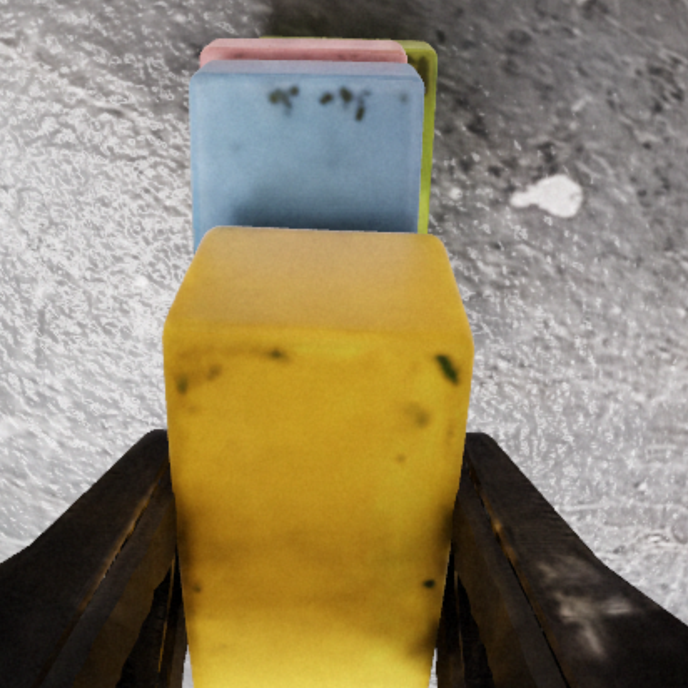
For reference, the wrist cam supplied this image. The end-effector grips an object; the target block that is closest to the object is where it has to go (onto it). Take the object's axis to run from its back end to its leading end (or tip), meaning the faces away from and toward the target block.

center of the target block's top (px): [303, 310]
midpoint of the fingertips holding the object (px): [316, 487]
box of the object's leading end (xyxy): [207, 220, 442, 587]
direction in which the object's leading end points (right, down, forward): [-0.01, -0.23, 0.97]
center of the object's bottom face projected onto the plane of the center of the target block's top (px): [318, 417]
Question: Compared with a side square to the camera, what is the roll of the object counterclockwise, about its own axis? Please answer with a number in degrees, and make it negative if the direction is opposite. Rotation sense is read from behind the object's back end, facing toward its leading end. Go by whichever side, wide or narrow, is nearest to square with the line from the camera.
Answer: 1
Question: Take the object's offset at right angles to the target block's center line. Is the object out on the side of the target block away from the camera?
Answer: Yes
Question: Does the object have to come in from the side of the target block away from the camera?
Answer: Yes
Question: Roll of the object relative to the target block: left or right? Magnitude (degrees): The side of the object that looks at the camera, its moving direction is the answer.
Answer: 1° right
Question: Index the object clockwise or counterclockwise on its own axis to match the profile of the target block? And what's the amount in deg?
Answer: 1° counterclockwise
